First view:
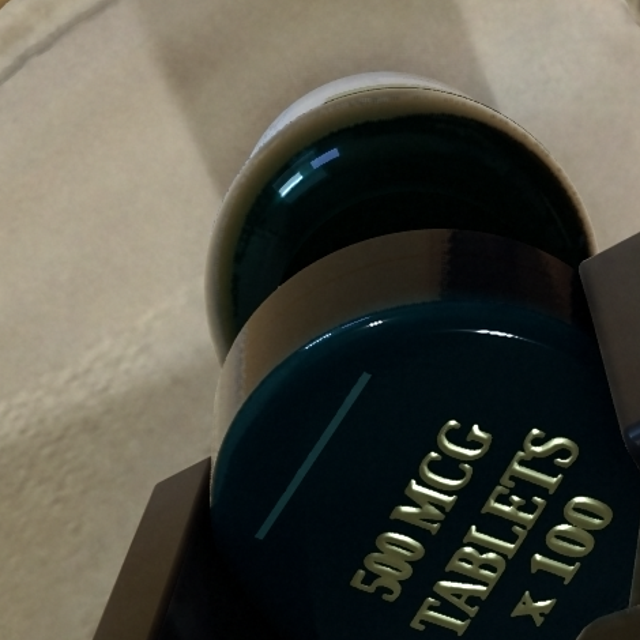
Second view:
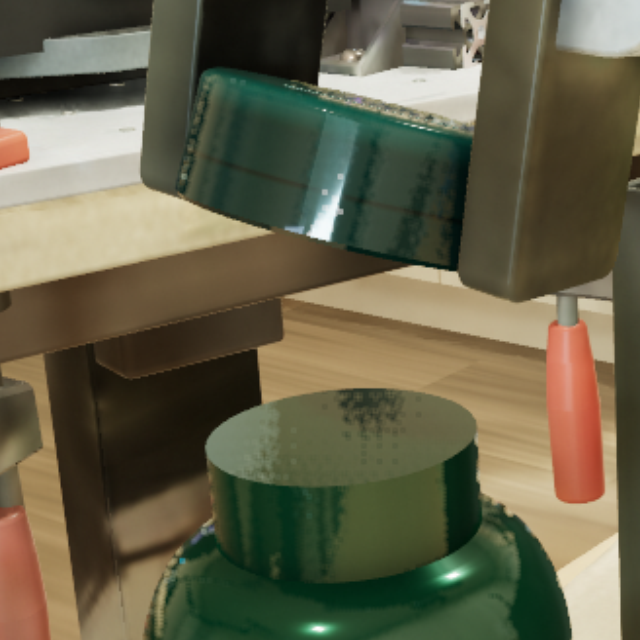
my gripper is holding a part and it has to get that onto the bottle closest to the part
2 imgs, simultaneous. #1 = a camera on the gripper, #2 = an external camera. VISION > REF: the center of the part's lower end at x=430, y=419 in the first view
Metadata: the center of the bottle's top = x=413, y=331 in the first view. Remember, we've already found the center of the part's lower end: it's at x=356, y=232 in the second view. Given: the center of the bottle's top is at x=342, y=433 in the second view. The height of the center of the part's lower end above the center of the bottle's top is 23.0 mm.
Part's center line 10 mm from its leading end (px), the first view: x=441, y=485
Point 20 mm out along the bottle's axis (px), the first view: x=423, y=374
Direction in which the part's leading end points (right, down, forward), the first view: [-0.03, -0.41, 0.91]
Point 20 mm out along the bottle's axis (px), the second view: x=329, y=264
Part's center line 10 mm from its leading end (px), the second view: x=376, y=144
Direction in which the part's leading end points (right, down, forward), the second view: [-0.24, 0.96, 0.12]
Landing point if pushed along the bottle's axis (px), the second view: x=370, y=426
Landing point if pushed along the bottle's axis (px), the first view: x=417, y=363
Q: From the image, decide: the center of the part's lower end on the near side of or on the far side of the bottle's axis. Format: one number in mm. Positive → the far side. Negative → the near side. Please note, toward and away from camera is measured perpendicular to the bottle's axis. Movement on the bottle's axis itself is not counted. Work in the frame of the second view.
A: 1.6
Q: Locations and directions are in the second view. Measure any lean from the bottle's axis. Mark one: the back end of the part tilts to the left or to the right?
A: right
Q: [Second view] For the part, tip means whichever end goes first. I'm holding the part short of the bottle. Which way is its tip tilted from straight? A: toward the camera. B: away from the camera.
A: A
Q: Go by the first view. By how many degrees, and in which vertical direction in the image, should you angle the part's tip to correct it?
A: 19° down
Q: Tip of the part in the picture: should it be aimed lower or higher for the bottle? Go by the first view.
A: lower
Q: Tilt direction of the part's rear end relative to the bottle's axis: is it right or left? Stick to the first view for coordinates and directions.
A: Right
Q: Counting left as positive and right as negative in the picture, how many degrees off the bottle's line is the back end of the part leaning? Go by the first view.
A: -2°
